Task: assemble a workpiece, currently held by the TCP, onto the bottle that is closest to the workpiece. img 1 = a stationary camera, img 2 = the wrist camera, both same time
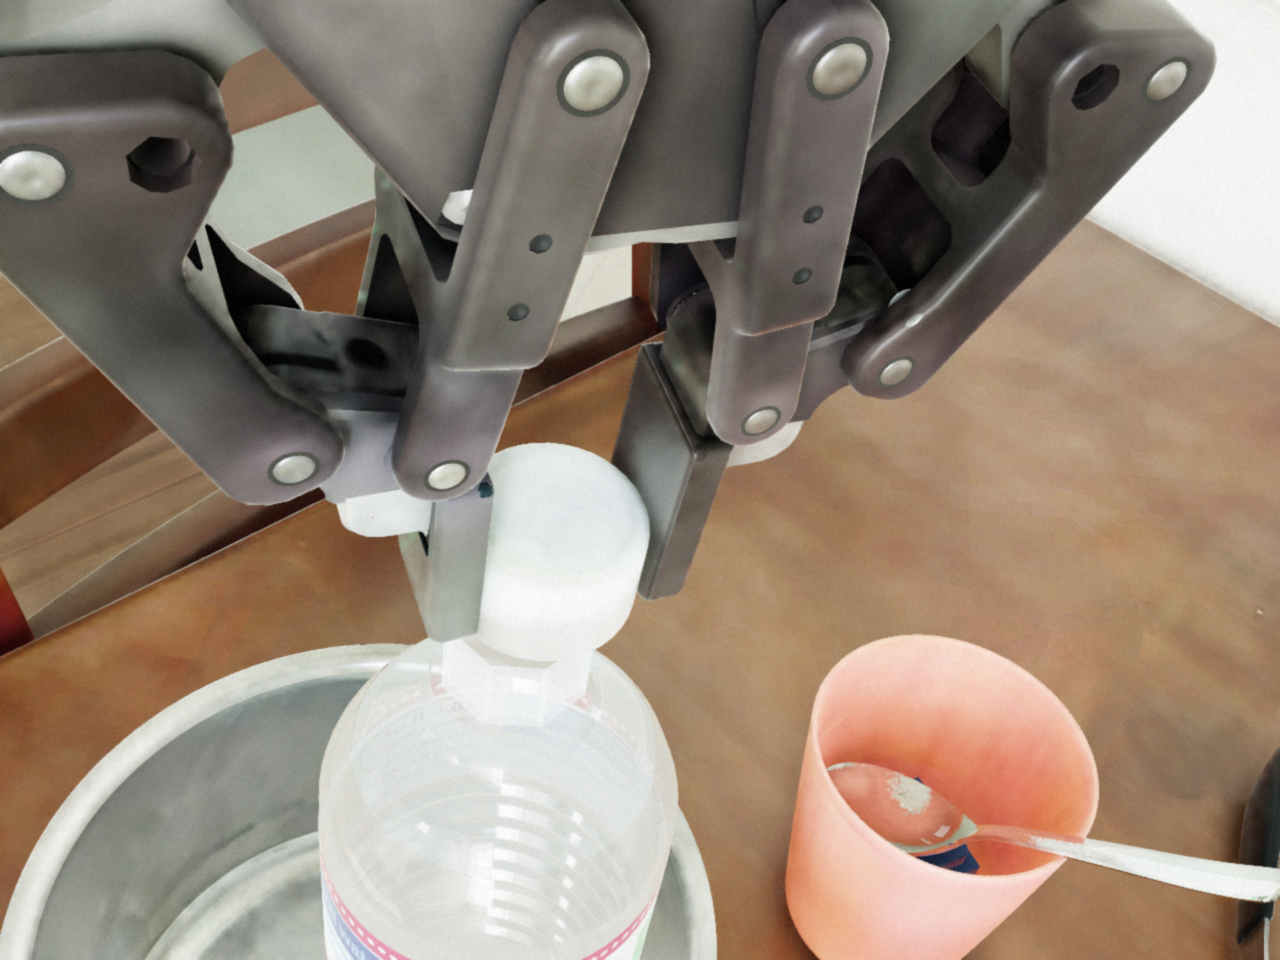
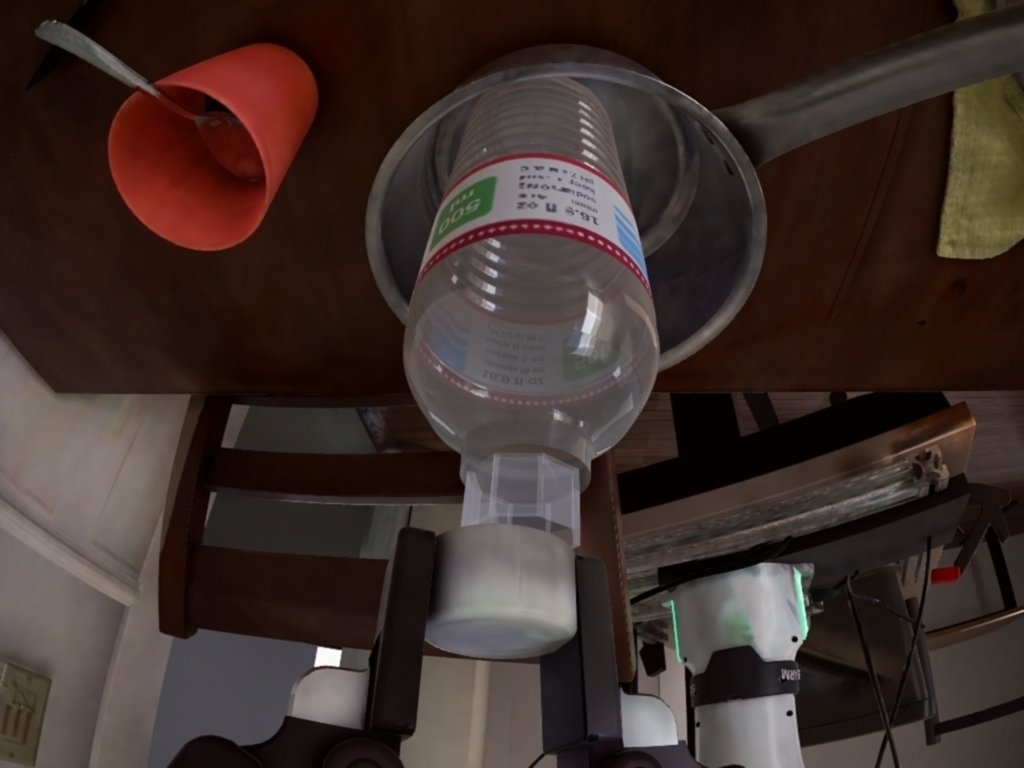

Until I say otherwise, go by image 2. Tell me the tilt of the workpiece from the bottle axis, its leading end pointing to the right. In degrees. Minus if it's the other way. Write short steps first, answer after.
Leading end at (499,560)
10 mm back along its center line: (497,606)
If it were straight, that would be at (495,608)
The difference has a component of 2.0 px to the right
At about 5.32 px/mm, that's 2.0 / 5.32 = 0.4 mm
Its back end leans asin(0.4 / 10) = 2° that way, so its leading end points to the left
=> -2
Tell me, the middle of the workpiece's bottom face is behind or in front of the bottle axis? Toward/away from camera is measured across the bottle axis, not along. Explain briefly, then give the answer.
Image 2: leading end at (499,560), bottle at (522,537)
Image 1: leading end at (540,579), bottle at (520,616)
Let g be the gap along the axis, d the offset away from image 2's camera, and s the offset to the right in image 2
s ≈ -4.2 mm
In image 2 it looks 4.8 mm out along the axis: 0.92 g + 0.38 d + 0.01 s = 4.8
In image 1 it looks 2.4 mm across the axis (right is positive): -0.63 d - 0.77 s = 2.4
Solving: g = 4.7 mm, d = 1.3 mm
=> Behind
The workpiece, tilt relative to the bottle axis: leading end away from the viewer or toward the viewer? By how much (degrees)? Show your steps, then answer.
If it were straight, the workpiece would be seen about 70° from end-on
It's seen about 64° from end-on
Its back end leans 70 - 64 = 6° toward the viewer, so its leading end points away from the viewer
=> 6 degrees away
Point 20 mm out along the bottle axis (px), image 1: (530,527)
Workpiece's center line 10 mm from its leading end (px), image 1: (547,541)
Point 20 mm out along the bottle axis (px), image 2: (516,635)
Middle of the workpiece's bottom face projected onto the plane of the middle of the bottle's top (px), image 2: (500,539)
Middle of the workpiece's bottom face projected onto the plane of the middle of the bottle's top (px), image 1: (537,599)
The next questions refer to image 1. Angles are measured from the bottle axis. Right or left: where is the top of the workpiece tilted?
right
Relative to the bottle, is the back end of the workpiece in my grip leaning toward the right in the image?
Yes
